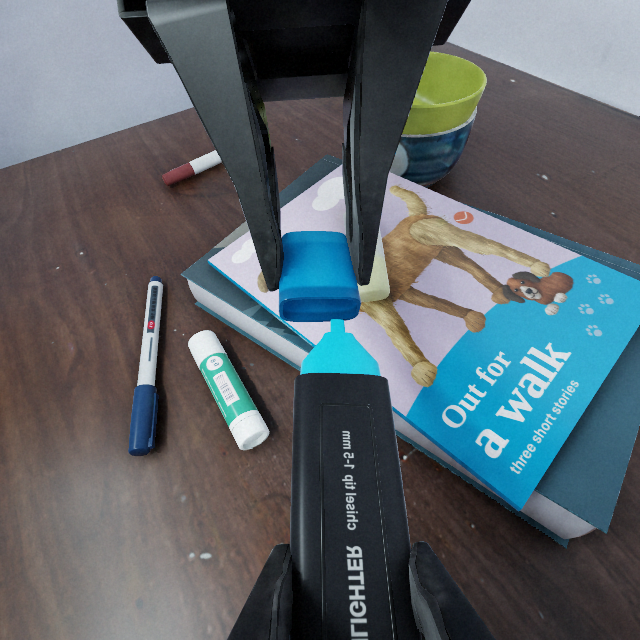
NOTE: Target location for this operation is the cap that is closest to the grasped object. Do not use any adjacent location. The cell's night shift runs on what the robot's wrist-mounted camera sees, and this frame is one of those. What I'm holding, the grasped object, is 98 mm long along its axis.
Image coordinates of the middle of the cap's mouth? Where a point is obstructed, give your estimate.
x=319, y=309

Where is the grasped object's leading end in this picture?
x=337, y=319

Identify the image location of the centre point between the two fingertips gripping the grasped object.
x=349, y=563

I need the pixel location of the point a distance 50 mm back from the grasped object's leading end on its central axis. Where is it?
x=345, y=471

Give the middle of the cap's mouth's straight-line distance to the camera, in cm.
12.6 cm

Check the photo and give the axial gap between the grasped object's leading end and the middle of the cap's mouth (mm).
2 mm

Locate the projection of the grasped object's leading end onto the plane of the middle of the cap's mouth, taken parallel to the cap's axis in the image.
x=336, y=315

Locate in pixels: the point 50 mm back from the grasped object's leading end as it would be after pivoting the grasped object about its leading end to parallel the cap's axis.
x=356, y=476

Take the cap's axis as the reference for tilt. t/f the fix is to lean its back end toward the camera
false

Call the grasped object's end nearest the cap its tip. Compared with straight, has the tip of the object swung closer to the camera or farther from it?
farther

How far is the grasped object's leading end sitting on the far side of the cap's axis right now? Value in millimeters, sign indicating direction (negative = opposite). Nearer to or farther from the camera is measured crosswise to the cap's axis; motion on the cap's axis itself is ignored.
4

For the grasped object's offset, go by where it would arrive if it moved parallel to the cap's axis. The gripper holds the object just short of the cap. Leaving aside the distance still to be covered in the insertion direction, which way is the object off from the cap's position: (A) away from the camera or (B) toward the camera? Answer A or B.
A

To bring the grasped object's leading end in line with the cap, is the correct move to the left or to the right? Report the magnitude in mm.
Left, 5 mm

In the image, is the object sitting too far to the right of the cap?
Yes

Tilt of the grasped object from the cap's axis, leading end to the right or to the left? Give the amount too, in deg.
Right, 3°
